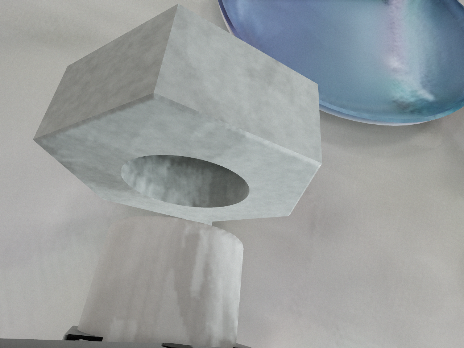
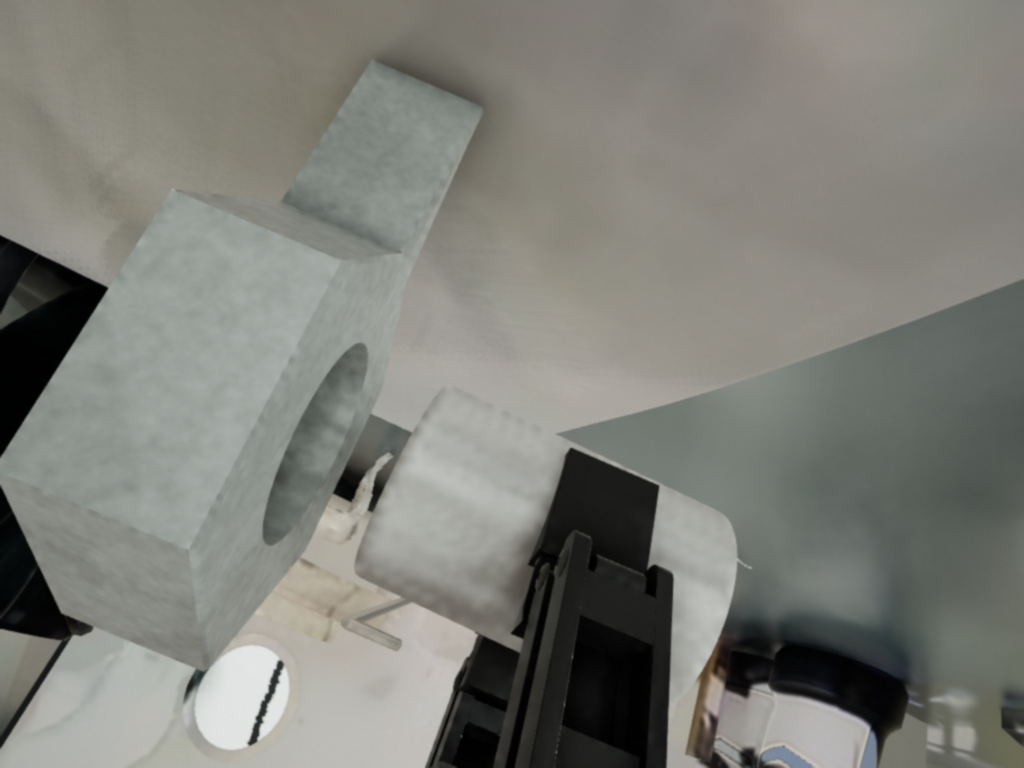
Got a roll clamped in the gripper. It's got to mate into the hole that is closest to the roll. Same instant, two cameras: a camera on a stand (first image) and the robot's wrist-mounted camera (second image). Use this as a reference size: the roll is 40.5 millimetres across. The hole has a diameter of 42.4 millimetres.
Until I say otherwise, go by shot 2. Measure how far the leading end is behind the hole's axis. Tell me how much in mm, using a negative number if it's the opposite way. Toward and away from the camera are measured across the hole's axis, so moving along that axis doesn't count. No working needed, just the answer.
0
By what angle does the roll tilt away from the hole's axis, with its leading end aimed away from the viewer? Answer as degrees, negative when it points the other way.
0
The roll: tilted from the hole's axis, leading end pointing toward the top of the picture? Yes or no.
Yes
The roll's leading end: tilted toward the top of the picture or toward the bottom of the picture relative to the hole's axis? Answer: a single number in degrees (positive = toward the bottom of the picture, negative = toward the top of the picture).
-3
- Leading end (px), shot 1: [178, 237]
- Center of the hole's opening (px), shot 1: [186, 186]
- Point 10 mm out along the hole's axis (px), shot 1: [181, 214]
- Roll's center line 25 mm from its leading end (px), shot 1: [161, 328]
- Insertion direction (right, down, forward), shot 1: [0.09, -0.90, 0.43]
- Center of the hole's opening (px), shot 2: [320, 442]
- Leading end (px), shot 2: [401, 475]
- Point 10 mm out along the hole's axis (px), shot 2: [367, 462]
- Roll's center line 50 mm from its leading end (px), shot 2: [630, 583]
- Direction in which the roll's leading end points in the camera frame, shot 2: [-0.90, -0.43, 0.00]
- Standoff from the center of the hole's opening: 17 mm
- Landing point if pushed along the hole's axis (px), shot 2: [320, 441]
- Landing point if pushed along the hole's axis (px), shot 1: [187, 186]
